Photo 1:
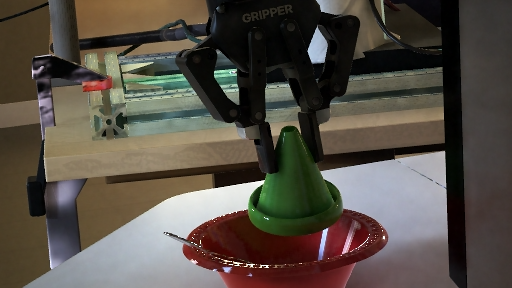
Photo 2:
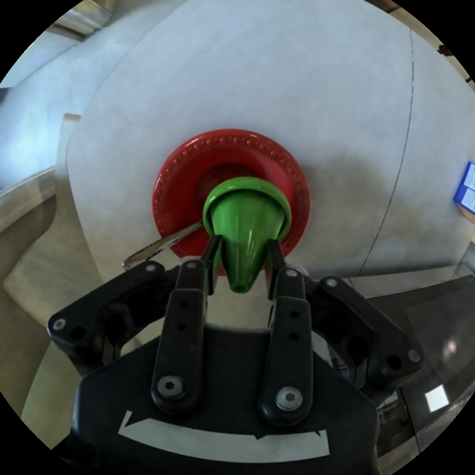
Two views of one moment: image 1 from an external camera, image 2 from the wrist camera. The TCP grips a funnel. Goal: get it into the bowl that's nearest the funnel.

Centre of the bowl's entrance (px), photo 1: [284, 234]
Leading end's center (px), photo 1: [295, 212]
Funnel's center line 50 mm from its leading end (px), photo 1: [291, 153]
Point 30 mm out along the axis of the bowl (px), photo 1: [282, 195]
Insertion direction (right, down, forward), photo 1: [0.06, 0.96, 0.26]
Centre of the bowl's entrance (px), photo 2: [230, 217]
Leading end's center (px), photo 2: [247, 214]
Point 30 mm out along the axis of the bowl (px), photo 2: [229, 235]
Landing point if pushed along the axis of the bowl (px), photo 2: [246, 208]
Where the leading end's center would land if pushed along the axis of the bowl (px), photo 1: [296, 227]
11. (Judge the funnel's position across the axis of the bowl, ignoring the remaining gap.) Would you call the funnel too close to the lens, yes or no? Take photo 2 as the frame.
Yes
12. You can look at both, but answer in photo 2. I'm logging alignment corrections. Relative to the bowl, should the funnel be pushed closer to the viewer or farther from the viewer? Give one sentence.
It should be pushed farther from the viewer.
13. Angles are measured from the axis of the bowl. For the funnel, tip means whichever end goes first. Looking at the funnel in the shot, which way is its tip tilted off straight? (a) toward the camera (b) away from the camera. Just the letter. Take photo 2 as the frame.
a
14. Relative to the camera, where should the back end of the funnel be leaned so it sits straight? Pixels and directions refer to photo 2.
Toward the camera
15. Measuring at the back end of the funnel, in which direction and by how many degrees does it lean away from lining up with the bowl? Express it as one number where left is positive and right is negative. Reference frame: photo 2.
+6.4°
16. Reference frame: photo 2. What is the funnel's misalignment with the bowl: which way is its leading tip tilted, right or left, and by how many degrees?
Right, 6.4 degrees
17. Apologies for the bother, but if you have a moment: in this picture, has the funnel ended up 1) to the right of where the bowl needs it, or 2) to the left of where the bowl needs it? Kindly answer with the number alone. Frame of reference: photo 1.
1
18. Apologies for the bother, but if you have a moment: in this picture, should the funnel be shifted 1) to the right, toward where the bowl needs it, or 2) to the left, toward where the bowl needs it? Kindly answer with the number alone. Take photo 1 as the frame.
2
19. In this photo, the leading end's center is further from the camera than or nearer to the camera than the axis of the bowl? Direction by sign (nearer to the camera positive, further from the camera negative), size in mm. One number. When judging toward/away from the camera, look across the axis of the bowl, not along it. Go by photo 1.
-14
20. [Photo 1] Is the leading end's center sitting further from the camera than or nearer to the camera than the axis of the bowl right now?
Further
